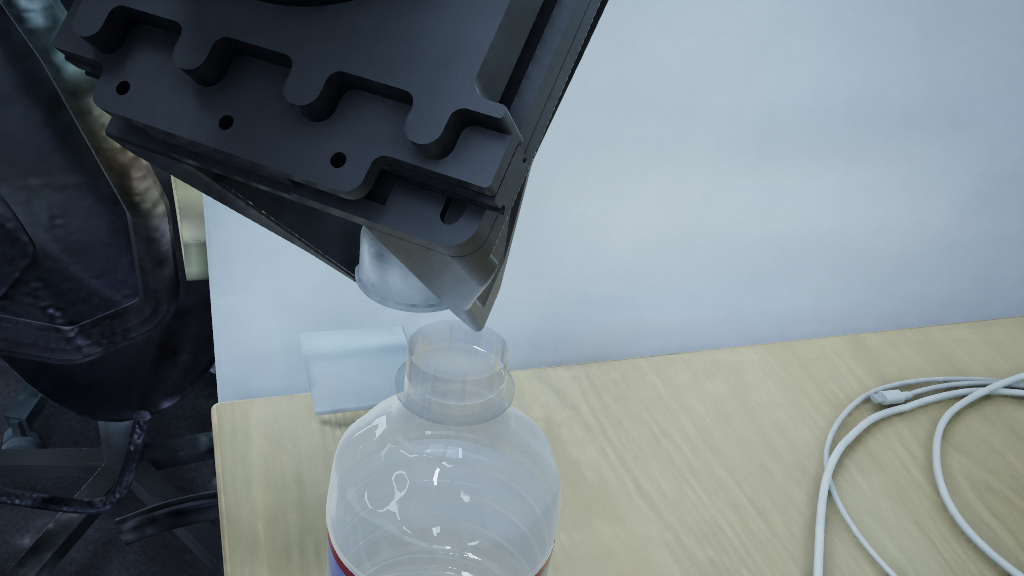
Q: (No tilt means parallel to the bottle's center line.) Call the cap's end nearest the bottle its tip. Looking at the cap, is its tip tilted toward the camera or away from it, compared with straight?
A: away

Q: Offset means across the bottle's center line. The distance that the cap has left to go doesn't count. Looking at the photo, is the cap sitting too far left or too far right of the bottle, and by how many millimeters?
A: Too far left, 11 mm

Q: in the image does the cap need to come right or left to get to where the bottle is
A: right

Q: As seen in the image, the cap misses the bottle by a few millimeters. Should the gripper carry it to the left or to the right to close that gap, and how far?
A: To the right, 11 mm

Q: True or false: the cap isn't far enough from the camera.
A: True

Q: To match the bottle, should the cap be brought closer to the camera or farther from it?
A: Farther
